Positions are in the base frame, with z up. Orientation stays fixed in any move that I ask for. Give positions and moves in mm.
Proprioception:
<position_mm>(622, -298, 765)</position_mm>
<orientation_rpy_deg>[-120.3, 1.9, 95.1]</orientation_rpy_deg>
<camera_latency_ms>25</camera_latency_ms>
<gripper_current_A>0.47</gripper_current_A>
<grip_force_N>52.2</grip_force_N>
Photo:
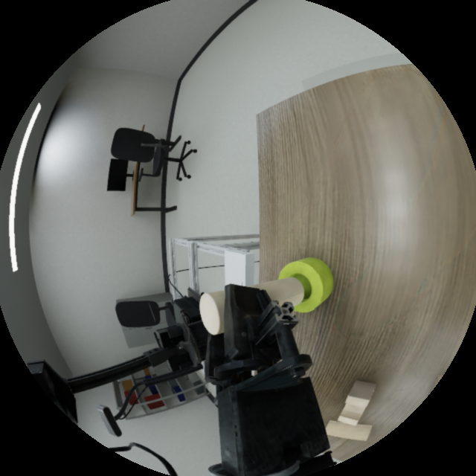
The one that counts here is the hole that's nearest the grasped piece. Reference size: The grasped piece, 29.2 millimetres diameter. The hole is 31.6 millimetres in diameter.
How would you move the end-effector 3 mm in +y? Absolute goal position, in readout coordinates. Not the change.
(622, -295, 765)
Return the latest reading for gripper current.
0.47 A
